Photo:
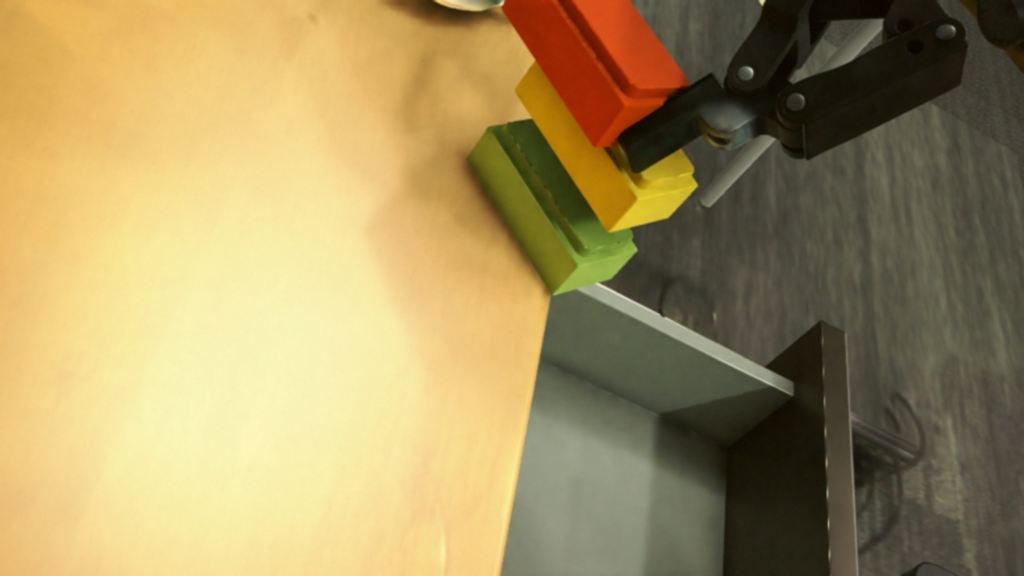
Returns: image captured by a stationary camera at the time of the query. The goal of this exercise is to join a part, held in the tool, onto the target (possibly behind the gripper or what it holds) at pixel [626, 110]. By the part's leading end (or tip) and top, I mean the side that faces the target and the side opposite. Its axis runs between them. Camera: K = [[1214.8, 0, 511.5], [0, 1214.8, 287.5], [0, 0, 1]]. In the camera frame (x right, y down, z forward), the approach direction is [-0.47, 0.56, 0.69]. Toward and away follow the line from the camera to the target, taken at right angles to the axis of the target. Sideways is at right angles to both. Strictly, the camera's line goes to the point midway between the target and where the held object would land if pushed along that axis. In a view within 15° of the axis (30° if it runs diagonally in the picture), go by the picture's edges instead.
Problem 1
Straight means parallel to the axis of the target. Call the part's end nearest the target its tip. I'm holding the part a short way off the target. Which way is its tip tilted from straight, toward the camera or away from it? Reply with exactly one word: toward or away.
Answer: toward
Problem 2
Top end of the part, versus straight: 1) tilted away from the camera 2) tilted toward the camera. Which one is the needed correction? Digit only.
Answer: 2
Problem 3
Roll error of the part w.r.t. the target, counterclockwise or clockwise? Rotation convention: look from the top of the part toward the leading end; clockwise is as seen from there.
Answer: Clockwise
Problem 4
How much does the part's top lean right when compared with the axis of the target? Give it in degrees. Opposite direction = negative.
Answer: -2.8
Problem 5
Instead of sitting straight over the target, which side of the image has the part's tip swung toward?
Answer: Right
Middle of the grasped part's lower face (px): x=581, y=75
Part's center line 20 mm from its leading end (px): x=611, y=30
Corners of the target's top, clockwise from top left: x=554, y=48, x=607, y=43, x=698, y=172, x=647, y=183
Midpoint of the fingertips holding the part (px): x=555, y=89
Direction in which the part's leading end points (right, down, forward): [-0.45, 0.61, 0.66]
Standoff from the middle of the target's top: 5.9 mm
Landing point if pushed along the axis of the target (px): x=572, y=87
